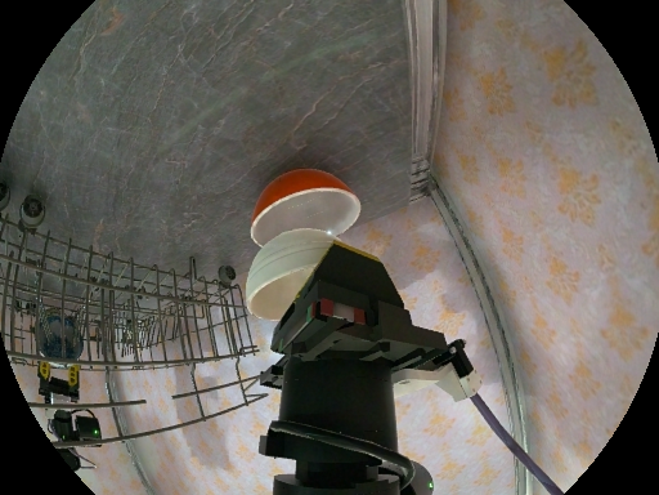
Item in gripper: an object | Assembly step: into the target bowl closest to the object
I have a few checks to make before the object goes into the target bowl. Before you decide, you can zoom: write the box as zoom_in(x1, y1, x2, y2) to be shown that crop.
zoom_in(170, 120, 410, 360)
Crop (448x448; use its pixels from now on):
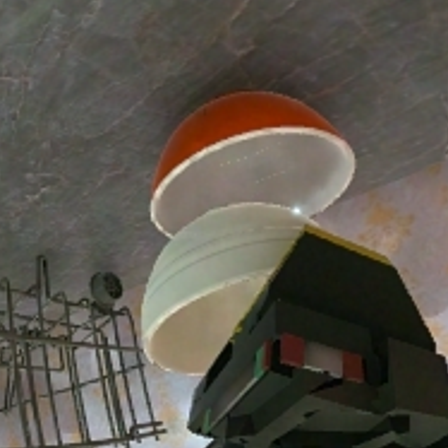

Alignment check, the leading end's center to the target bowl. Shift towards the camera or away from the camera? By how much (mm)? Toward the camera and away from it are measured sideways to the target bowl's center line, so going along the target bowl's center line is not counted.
Hard to tell from this view: probably between 18 mm towards and 5 mm towards. A closer look or another angle would help.

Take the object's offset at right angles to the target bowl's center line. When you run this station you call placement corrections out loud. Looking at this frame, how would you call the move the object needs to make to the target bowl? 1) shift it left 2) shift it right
2

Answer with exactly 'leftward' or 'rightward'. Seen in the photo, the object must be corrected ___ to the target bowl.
rightward

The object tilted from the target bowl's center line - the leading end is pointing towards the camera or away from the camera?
Away

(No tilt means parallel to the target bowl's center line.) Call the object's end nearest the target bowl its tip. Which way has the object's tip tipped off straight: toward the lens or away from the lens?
Away from the lens, by 11°.

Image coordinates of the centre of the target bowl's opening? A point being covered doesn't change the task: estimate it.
(256,197)

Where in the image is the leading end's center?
(231,231)

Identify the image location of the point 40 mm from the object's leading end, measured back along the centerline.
(248,292)

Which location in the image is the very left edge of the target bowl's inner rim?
(160,225)

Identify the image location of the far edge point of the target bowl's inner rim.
(264,235)

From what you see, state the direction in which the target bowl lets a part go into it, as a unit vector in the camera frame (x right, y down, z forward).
[-0.29, -0.89, 0.36]

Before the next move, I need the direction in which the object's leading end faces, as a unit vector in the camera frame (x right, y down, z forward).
[-0.29, -0.80, 0.53]

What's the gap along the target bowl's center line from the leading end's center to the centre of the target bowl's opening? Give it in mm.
11 mm

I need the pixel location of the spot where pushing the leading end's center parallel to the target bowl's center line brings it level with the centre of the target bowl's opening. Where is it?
(227,214)
